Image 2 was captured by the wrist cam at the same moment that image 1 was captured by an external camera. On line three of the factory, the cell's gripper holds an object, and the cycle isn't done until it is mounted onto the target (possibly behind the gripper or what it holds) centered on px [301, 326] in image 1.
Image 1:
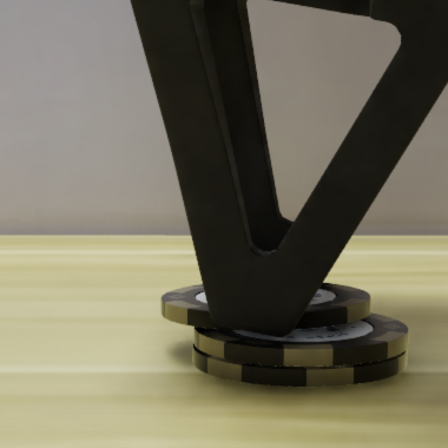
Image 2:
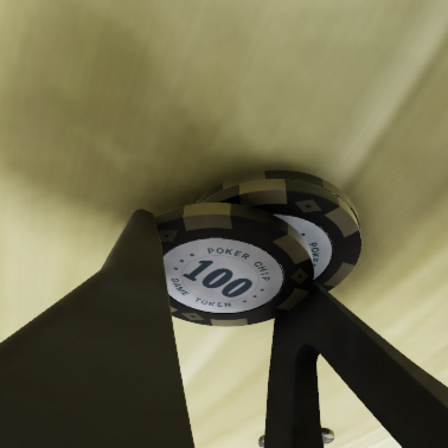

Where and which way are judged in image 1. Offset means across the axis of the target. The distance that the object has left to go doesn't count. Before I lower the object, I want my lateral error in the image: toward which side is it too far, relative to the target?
The left.
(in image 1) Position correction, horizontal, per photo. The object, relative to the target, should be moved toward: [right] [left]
Right
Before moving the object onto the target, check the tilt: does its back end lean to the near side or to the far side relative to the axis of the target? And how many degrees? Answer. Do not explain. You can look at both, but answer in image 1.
Far side, 1 degree
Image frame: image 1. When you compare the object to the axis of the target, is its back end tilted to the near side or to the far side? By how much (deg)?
Far side, 1 degree
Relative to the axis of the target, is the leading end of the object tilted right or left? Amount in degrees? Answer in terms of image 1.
Right, 1 degree
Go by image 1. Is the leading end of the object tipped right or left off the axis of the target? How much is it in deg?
Right, 1 degree
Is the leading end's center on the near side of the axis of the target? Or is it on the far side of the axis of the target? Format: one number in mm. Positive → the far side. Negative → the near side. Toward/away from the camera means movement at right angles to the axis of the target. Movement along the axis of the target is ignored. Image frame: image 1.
9
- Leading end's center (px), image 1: [265, 312]
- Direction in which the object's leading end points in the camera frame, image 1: [0.01, 0.98, 0.17]
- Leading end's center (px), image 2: [220, 268]
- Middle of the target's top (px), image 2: [270, 258]
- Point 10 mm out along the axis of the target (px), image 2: [273, 296]
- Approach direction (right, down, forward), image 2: [0.00, -0.58, 0.82]
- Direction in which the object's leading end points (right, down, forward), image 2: [0.04, -0.58, 0.81]
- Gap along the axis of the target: 1 mm
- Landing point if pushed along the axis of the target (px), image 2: [220, 265]
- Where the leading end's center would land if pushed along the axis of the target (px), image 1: [265, 316]
